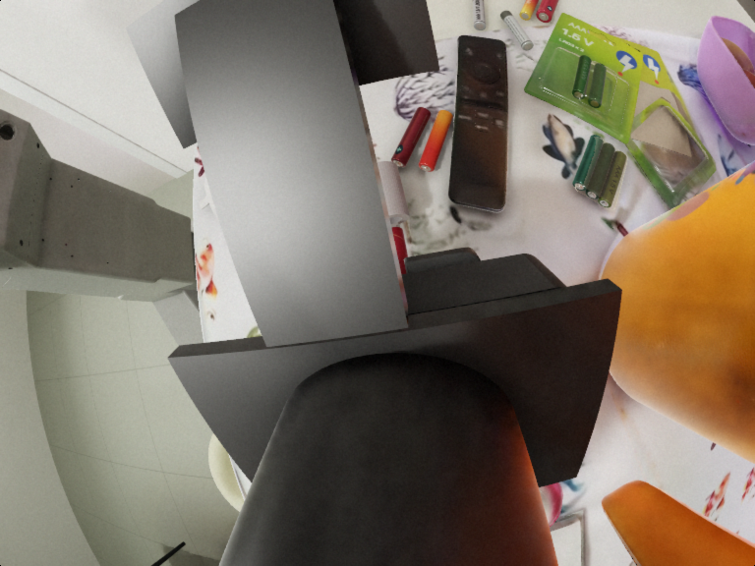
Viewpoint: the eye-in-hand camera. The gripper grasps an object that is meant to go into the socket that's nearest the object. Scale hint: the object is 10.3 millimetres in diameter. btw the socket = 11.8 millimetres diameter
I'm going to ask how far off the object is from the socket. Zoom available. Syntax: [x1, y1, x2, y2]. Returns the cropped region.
[330, 190, 440, 300]
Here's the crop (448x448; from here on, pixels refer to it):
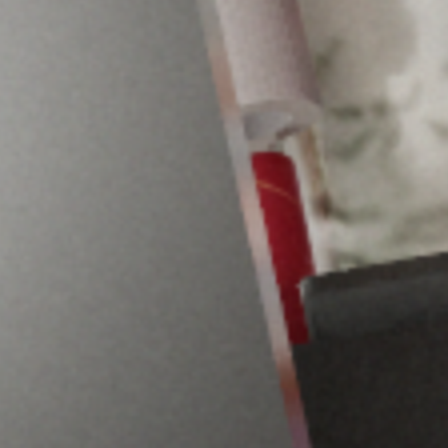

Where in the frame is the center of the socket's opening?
[249, 127]

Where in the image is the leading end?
[256, 158]

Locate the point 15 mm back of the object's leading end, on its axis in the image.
[275, 263]

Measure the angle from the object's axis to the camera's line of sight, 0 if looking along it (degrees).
67°

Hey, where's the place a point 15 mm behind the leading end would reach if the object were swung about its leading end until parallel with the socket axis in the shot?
[280, 266]

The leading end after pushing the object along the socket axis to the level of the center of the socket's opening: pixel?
[249, 126]

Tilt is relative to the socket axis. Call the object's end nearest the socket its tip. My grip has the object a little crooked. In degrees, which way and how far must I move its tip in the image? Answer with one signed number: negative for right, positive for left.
2°

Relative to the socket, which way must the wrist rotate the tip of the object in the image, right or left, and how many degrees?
Left, 2 degrees

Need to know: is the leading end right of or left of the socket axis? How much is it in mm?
left, 0.1 mm

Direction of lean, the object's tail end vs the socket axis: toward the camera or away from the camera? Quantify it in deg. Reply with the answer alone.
toward, 7°

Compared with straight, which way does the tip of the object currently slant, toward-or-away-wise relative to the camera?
Away from the camera
